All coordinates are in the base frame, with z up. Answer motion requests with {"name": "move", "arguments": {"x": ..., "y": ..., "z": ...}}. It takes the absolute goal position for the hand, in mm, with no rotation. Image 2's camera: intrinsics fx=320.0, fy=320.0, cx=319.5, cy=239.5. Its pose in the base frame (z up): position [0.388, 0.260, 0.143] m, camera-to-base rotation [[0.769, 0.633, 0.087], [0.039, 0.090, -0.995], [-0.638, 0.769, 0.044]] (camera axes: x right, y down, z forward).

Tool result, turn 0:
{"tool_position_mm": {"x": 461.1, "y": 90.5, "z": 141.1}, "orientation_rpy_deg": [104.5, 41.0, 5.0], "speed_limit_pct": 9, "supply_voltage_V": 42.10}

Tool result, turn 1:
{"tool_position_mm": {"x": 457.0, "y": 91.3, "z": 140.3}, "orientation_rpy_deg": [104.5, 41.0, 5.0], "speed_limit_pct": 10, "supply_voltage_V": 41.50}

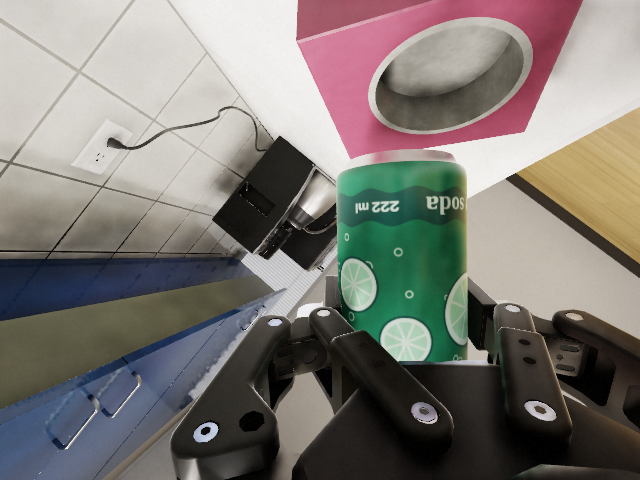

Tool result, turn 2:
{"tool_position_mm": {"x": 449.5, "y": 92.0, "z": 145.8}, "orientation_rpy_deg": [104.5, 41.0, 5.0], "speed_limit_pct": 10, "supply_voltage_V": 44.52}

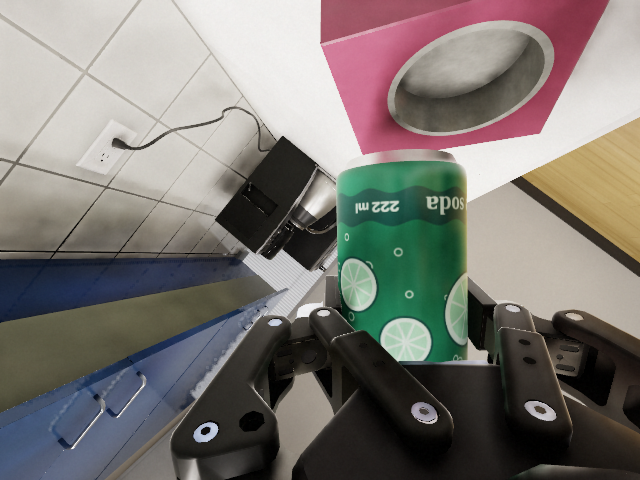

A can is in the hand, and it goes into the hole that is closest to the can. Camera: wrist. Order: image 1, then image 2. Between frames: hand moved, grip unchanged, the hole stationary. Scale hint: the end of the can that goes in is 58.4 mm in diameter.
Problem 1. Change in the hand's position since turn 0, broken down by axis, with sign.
{"x": -11.6, "y": 1.5, "z": 4.7}
